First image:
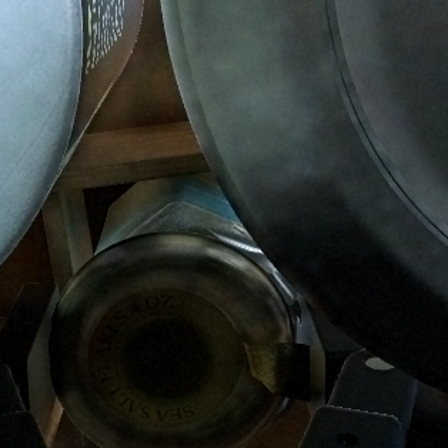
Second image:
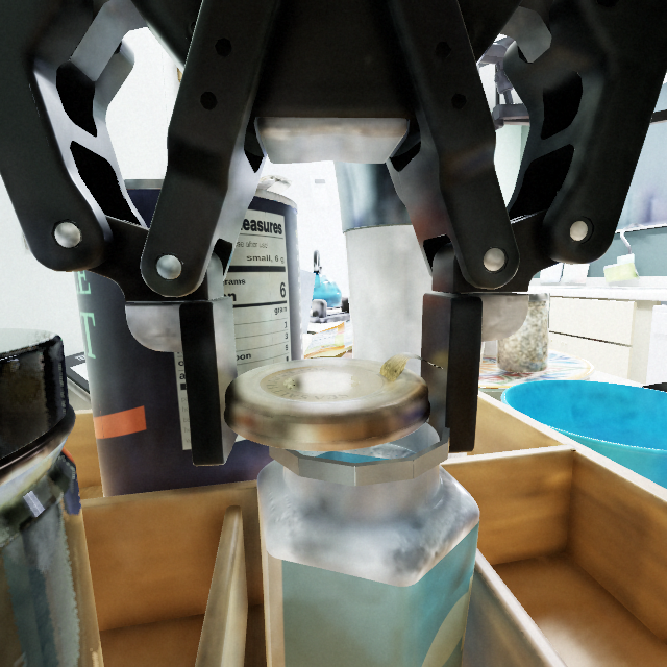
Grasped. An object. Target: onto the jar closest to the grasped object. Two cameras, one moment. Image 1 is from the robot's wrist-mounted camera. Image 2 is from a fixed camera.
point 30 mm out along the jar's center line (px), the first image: (210, 432)
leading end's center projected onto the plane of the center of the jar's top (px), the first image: (172, 339)
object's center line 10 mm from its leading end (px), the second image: (326, 366)
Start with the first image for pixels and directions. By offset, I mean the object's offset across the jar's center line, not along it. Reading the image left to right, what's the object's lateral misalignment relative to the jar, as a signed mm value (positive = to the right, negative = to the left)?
-7.2 mm
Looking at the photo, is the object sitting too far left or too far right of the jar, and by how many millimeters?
Too far left, 7.2 mm
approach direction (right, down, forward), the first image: [0.00, -0.25, 0.97]
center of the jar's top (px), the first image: (206, 354)
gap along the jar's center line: 3.0 mm
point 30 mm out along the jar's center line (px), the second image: (355, 297)
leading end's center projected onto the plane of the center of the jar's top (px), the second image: (327, 416)
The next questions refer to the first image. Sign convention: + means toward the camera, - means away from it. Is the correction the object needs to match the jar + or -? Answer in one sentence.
The correction is -.
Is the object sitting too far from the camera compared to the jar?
No
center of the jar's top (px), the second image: (357, 420)
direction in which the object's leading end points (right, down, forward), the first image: [-0.01, -0.25, 0.97]
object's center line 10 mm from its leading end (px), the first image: (171, 369)
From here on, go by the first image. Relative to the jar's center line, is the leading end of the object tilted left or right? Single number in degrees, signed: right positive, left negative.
0
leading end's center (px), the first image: (171, 346)
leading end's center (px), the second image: (327, 405)
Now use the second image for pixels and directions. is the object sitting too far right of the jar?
no
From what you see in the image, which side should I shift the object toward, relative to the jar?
The right
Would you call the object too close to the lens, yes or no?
No
